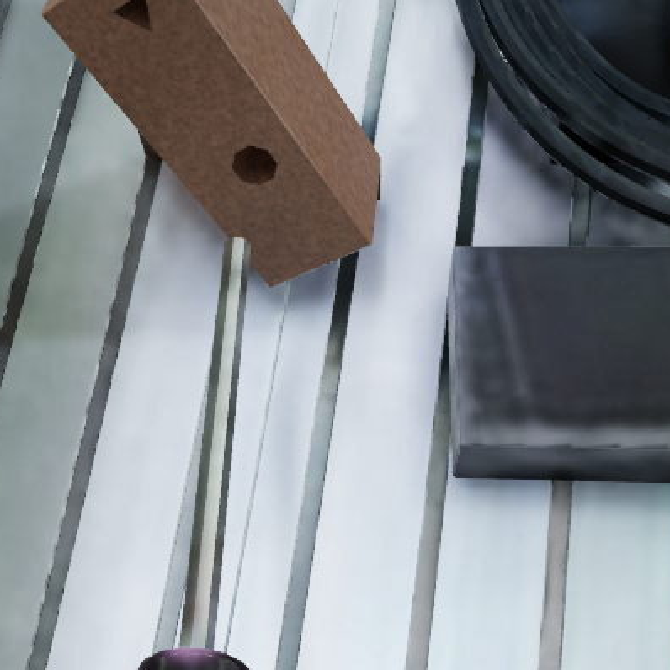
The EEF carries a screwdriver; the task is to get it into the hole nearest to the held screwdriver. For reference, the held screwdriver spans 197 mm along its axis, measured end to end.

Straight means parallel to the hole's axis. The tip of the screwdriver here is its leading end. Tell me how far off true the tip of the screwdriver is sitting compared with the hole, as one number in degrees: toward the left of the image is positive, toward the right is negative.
4°

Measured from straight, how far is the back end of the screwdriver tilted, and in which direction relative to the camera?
2°, toward the camera

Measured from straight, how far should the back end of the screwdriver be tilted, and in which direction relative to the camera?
2°, away from the camera
